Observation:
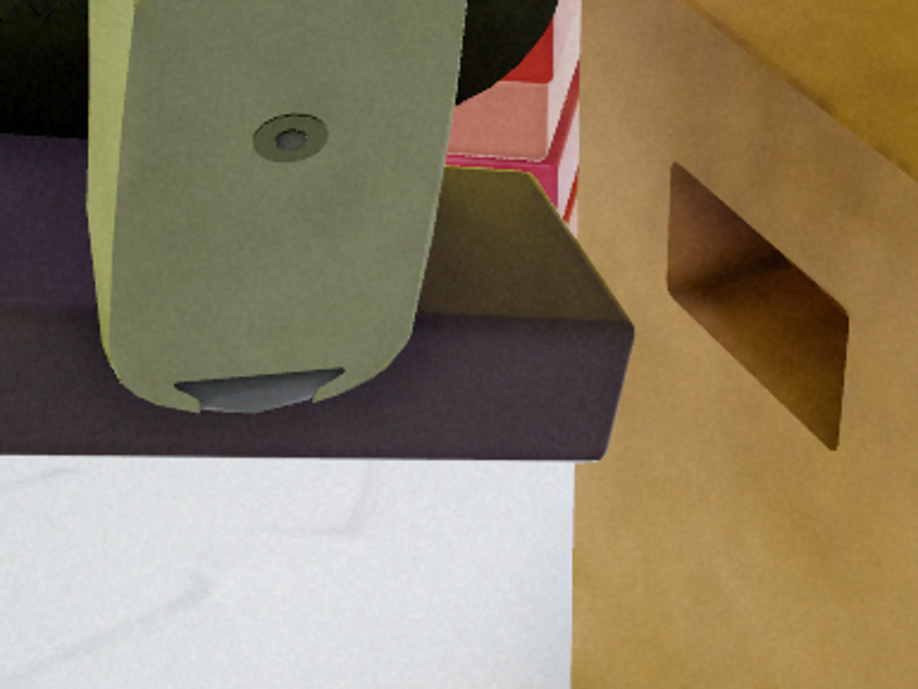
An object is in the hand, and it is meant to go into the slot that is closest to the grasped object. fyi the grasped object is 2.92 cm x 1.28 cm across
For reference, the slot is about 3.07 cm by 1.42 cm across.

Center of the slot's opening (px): (751,301)
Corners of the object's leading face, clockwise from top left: (535,167), (644,327), (610,468), (508,297)
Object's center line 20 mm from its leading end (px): (334,301)
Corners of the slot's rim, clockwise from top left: (671,156), (850,312), (837,457), (665,292)
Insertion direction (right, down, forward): [0.86, -0.23, 0.45]
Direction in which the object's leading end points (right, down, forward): [0.90, 0.02, 0.43]
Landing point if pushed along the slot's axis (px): (758,267)
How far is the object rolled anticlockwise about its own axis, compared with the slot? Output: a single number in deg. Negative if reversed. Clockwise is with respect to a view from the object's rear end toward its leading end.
0
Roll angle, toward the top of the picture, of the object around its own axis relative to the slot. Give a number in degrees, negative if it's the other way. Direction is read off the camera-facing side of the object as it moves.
0
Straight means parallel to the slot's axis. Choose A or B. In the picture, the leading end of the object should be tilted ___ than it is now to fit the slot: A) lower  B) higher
B
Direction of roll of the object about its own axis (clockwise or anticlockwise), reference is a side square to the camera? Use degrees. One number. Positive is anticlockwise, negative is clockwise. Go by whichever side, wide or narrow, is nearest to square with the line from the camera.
-27
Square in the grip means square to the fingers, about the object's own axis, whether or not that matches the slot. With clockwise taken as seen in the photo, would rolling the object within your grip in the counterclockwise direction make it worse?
Yes
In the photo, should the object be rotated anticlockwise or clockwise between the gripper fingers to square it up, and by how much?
It should be rotated 2° clockwise between the fingers.
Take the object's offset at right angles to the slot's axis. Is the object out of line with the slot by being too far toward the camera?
Yes
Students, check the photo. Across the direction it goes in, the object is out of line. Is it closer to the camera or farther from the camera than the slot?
Closer
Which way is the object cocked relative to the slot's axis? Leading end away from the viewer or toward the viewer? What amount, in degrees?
1° toward
